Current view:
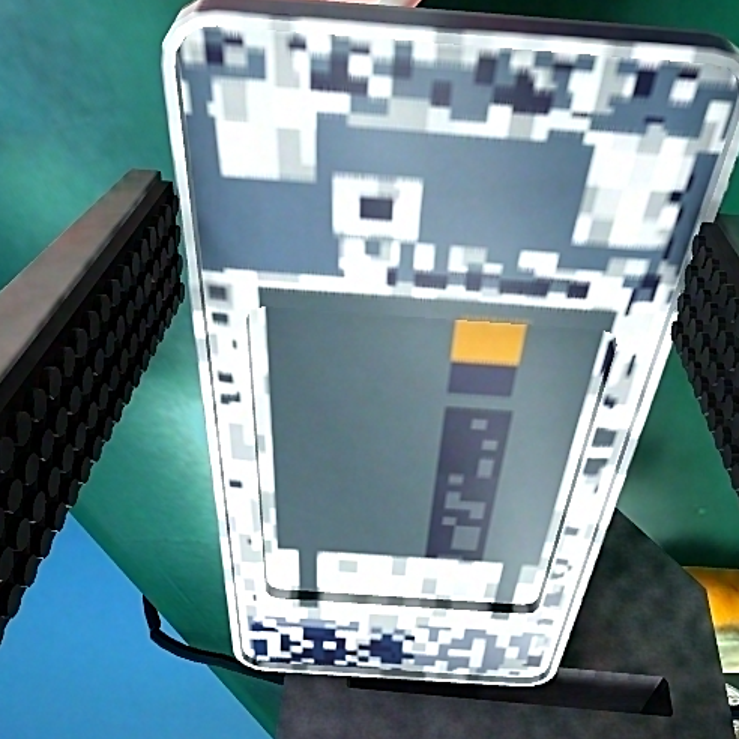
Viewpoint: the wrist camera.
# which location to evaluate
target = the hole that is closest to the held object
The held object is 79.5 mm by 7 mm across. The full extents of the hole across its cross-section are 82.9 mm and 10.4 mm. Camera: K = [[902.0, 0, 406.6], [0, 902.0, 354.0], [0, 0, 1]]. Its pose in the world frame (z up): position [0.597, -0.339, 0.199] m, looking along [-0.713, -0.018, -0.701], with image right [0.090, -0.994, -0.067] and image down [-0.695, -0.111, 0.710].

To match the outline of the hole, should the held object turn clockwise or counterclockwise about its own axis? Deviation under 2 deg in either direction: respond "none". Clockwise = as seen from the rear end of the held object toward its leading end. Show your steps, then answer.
Across its leading end, its midline runs from (251, 658) to (536, 675)
Matched to the hole, that would run from (252, 655) to (536, 677)
So it's rolled about 1° counterclockwise
Final answer: none
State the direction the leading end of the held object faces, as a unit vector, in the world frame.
[-1.00, -0.03, 0.06]
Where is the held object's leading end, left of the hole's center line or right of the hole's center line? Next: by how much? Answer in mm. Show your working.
Leading end at (394, 666), hole at (509, 682)
Gap along the axis ≈ 1.6 mm
Pushed straight in, it lands at (393, 669)
Its miss has a component of 115.2 px left
Scale that way ≈ 3.97 px/mm
Offset = 115.2 / 3.97 = 29.0 mm
Final answer: 29.0 mm left
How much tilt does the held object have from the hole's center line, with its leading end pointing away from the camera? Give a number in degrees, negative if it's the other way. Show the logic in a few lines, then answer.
If it were straight, the held object would be seen about 26° from end-on
It's seen about 29° from end-on
Its rear end leans 29 - 26 = 3° away from the camera, so its leading end points towards the camera
Final answer: -3
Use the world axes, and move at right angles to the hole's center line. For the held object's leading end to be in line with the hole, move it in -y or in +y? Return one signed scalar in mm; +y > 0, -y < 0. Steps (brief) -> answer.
Move right ≈ 29.0 mm, along [0.00, -0.97, 0.23]
Move away from the camera ≈ 6.8 mm, along [0.00, -0.23, -0.97]
y: 29.0 × -0.97 + 6.8 × -0.23 = -29.7 mm
Final answer: -29.7
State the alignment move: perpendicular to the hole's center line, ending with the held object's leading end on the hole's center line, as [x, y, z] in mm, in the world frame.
[0.0, -29.8, 0.1]
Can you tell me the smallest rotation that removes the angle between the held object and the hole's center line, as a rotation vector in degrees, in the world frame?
[0, -3, -2]
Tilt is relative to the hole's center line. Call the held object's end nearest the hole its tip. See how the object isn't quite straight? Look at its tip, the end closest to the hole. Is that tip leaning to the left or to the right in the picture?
Right
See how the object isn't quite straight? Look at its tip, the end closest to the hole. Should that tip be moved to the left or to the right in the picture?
Left
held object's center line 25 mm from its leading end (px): (400, 613)
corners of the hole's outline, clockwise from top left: (349, 648), (667, 677), (673, 717), (345, 687)
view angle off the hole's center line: 27 deg
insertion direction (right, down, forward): [-0.09, 0.70, 0.71]
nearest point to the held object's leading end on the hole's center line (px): (511, 679)
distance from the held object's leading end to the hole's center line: 29.8 mm
